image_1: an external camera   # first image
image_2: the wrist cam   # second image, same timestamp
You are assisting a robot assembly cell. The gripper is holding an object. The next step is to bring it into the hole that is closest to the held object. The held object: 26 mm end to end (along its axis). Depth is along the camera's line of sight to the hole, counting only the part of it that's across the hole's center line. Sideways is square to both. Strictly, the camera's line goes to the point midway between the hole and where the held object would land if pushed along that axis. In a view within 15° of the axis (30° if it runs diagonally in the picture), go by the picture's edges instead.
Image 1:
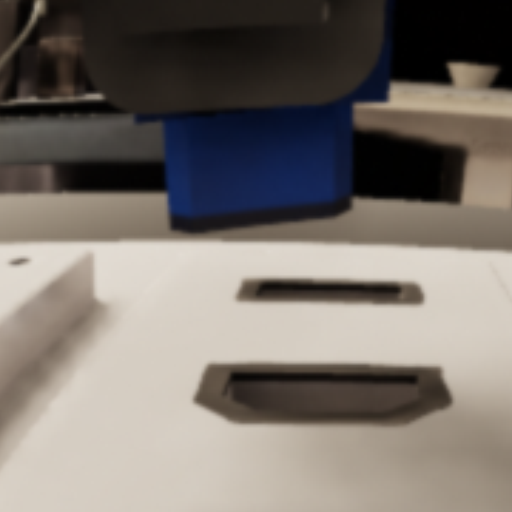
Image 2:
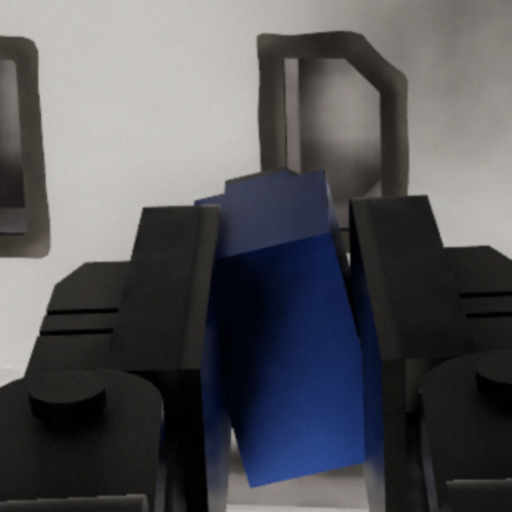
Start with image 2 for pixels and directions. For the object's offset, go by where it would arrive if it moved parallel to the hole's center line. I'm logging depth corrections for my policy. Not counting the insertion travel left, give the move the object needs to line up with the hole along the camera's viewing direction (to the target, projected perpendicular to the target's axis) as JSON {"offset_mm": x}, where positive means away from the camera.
{"offset_mm": -7}
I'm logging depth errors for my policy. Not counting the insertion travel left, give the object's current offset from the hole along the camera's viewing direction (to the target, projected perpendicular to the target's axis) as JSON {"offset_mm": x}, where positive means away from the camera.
{"offset_mm": 7}
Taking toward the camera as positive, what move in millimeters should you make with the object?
7 mm
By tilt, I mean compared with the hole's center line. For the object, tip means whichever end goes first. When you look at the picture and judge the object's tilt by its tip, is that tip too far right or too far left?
The tip is too far left.
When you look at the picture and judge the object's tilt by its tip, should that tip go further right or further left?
The tip should go further right.
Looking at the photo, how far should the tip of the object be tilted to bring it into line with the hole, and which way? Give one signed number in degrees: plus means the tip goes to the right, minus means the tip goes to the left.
9°
